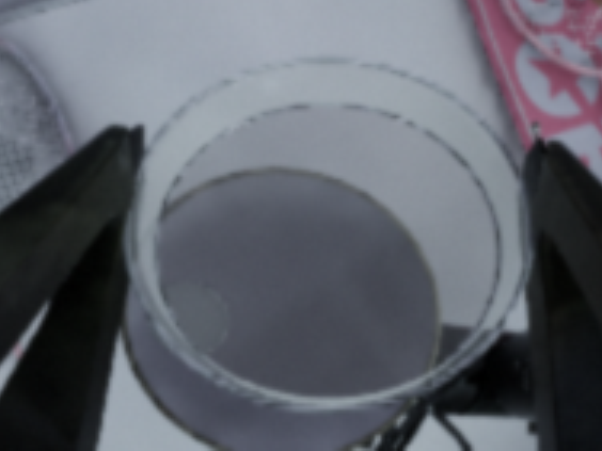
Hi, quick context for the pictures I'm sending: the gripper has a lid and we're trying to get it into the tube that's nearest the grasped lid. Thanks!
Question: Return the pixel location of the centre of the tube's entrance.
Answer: (287, 315)

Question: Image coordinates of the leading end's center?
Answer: (327, 241)

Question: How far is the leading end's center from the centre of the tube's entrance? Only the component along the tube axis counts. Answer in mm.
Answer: Hard to tell from nearly end-on: about 16 to 30 mm. A side view would settle it.

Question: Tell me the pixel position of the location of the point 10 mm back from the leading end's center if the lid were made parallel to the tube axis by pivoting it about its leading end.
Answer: (343, 233)

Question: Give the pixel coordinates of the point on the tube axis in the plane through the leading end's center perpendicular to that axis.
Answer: (309, 313)

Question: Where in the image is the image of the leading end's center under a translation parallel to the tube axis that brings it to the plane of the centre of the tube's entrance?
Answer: (304, 253)

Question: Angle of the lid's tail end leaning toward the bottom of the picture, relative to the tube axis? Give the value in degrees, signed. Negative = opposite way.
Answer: -12.4

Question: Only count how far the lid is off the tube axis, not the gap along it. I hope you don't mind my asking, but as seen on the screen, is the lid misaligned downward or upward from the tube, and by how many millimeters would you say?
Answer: Upward, 13.5 mm

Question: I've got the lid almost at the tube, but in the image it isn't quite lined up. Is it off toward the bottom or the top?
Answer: top

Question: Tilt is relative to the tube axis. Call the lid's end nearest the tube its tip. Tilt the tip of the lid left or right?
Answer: Left
